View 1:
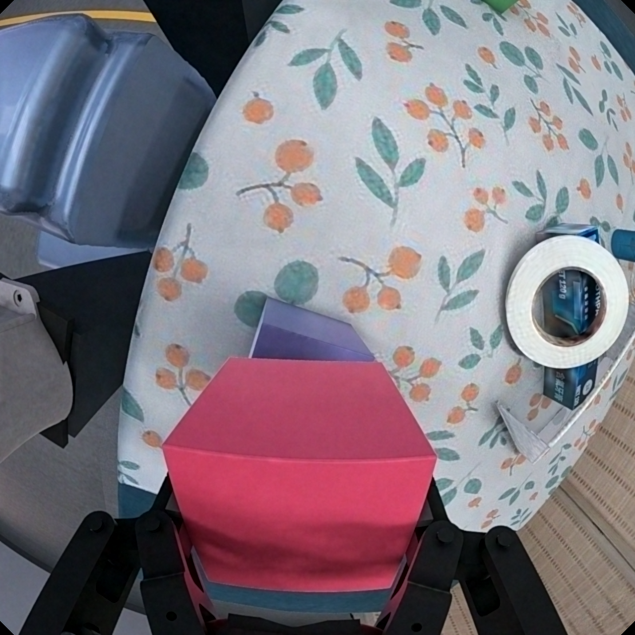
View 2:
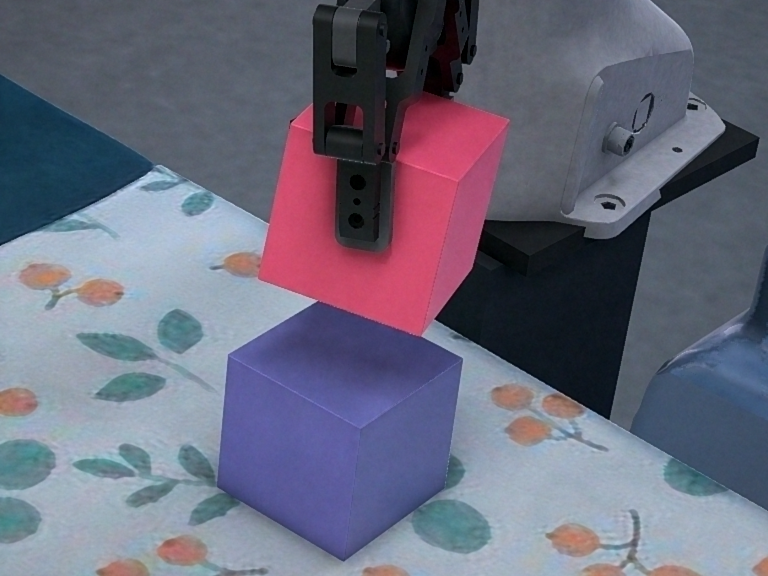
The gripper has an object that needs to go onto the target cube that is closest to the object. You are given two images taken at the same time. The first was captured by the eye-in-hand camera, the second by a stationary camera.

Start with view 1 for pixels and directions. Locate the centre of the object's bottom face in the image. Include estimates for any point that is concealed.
[303, 426]

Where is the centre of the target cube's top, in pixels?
[301, 392]

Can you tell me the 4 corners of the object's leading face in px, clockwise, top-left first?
[229, 356], [382, 361], [366, 479], [239, 474]

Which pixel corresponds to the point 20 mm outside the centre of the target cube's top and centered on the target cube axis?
[303, 410]

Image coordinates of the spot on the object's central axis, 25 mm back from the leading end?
[302, 458]

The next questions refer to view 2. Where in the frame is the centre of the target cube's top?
[346, 355]

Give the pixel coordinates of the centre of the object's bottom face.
[367, 274]

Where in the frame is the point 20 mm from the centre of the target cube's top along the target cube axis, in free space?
[351, 316]

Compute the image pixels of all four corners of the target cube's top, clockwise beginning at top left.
[226, 353], [333, 289], [465, 358], [360, 428]

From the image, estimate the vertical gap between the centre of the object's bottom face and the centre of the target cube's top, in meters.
0.0412

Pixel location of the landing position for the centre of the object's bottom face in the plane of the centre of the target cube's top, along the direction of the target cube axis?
[356, 356]

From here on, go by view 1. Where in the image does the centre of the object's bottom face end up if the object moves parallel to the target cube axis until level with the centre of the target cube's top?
[299, 386]

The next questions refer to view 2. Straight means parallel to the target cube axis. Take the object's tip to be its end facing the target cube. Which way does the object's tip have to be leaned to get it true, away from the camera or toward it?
Away

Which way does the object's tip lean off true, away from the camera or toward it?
Toward

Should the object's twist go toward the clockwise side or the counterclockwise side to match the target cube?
clockwise

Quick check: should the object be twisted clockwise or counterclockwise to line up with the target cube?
clockwise

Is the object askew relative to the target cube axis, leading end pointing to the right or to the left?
left
